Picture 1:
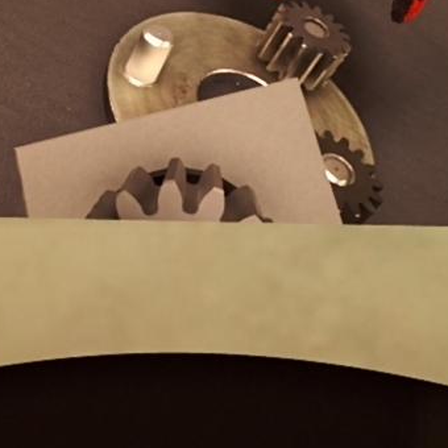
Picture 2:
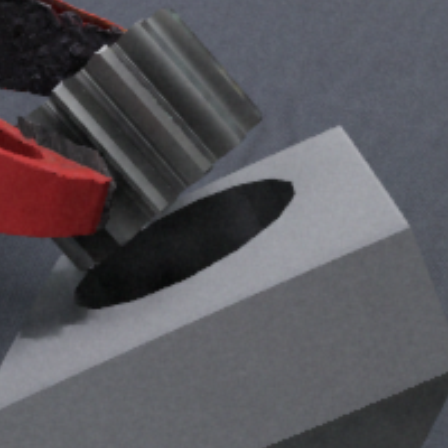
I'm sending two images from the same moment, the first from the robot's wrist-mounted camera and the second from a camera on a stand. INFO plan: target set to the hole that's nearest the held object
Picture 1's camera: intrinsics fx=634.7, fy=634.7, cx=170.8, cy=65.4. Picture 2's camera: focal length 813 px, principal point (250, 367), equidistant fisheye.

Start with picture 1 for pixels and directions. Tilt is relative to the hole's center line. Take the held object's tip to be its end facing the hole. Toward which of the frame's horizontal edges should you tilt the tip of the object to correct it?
Toward the bottom edge
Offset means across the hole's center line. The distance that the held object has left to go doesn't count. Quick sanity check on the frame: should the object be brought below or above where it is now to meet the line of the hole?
Below
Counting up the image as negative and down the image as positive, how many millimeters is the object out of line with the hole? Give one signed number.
-2.7 mm
